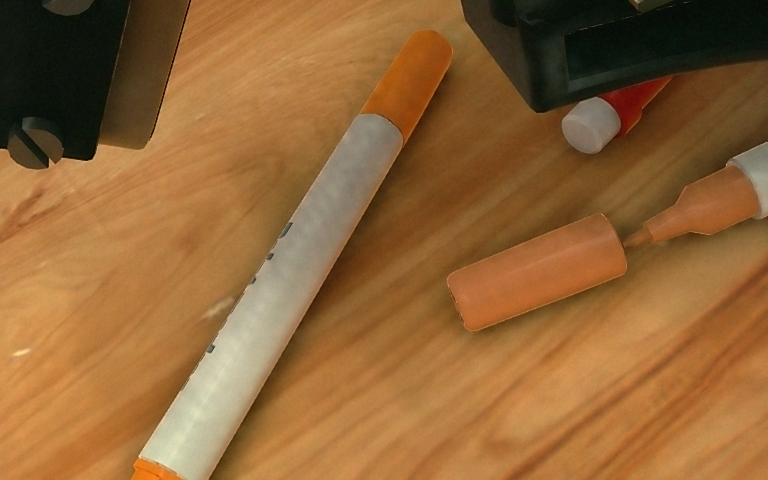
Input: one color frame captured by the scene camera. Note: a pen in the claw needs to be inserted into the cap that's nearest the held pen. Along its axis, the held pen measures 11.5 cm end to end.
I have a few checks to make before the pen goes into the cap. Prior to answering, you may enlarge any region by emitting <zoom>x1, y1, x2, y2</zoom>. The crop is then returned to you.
<zoom>538, 100, 768, 330</zoom>
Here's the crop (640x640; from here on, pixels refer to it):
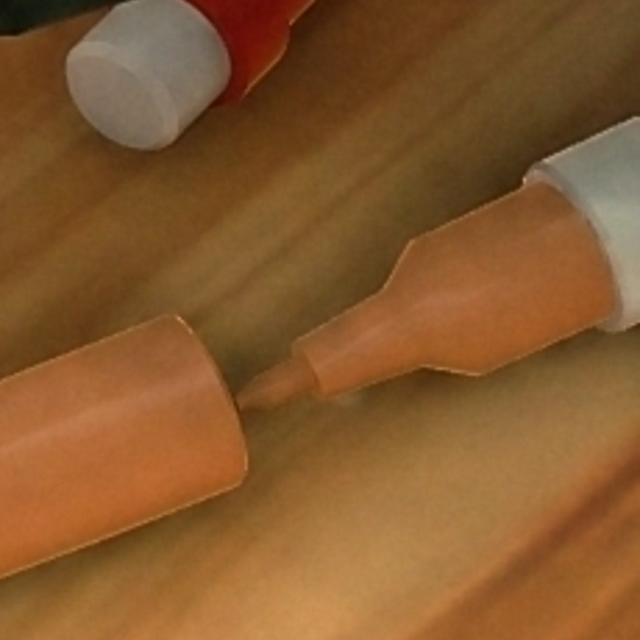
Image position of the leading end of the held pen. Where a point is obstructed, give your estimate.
(238, 403)
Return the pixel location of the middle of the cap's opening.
(205, 398)
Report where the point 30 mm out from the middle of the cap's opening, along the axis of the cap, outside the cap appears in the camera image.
(622, 234)
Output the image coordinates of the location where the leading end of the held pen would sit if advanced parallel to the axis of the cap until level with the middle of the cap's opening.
(205, 416)
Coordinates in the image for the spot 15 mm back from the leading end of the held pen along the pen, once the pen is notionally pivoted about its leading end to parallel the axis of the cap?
(444, 322)
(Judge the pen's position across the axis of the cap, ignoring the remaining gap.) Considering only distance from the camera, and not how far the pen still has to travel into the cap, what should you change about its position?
Move it closer to the camera
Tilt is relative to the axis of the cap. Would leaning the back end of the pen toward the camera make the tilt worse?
Yes
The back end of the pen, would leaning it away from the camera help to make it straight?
Yes
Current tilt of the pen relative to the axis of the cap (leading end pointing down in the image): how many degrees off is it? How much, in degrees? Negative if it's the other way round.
3
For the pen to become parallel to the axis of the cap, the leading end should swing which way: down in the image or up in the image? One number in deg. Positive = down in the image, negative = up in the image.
-3
